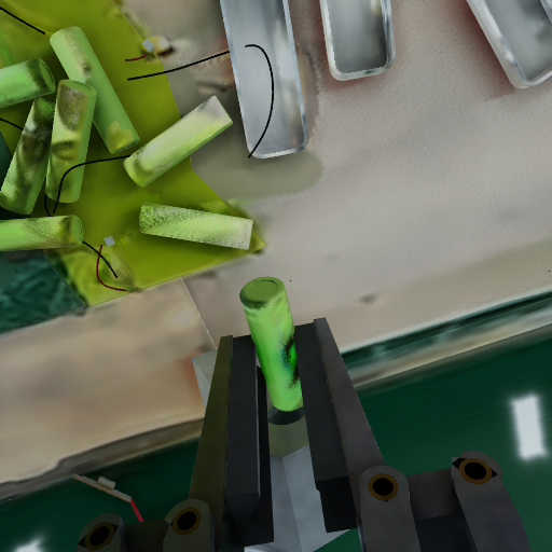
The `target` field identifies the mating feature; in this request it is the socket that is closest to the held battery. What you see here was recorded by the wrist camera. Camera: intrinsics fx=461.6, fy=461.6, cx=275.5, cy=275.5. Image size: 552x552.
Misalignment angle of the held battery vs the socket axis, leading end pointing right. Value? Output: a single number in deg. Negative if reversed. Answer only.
2

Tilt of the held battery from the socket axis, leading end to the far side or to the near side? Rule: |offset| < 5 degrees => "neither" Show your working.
If it were straight, the held battery would be seen about 61° from end-on
It's seen about 40° from end-on
Its back end leans 61 - 40 = 21° to the near side, so its leading end points to the far side
=> Far side

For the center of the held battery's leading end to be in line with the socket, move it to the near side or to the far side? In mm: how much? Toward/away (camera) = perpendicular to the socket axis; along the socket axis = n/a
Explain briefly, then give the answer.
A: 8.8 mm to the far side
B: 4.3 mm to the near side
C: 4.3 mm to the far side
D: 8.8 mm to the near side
Leading end at (289, 396), socket at (285, 412)
Gap along the axis ≈ 4.0 mm
Pushed straight in, it lands at (291, 405)
Its miss has a component of 6.0 px to the far side
Scale that way ≈ 1.41 px/mm
Offset = 6.0 / 1.41 = 4.3 mm
=> B

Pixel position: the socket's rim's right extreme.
(306, 408)

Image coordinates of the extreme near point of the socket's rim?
(287, 424)

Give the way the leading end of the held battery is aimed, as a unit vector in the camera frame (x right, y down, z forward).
[0.19, 0.79, 0.58]

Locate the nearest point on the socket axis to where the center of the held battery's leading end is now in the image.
(283, 403)
